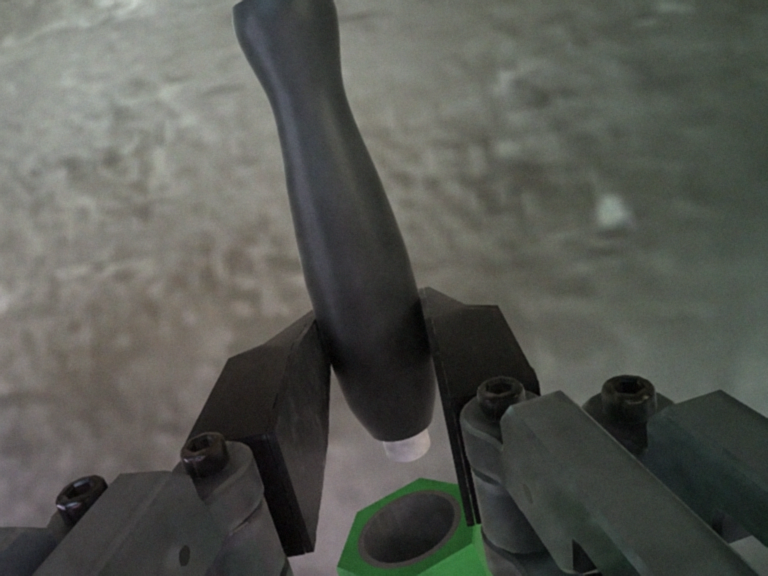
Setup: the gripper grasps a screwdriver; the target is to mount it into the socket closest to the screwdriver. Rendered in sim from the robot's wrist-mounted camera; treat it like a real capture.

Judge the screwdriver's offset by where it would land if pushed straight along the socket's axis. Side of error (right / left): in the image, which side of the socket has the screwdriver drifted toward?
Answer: Right

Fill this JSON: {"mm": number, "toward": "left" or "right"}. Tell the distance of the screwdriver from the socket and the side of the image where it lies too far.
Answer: {"mm": 7.0, "toward": "right"}

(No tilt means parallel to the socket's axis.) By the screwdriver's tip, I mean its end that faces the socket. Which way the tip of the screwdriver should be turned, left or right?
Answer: It should be turned to the right.

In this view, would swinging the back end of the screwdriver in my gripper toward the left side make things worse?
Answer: No

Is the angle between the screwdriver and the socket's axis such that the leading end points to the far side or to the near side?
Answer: Far side

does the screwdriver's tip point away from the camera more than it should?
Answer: yes
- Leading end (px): [408, 449]
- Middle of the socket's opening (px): [408, 526]
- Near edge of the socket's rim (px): [420, 555]
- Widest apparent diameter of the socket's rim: 98 px
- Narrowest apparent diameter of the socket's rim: 58 px
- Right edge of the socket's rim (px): [452, 505]
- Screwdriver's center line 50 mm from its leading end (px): [349, 242]
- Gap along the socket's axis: 17.9 mm
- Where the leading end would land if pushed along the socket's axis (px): [435, 513]
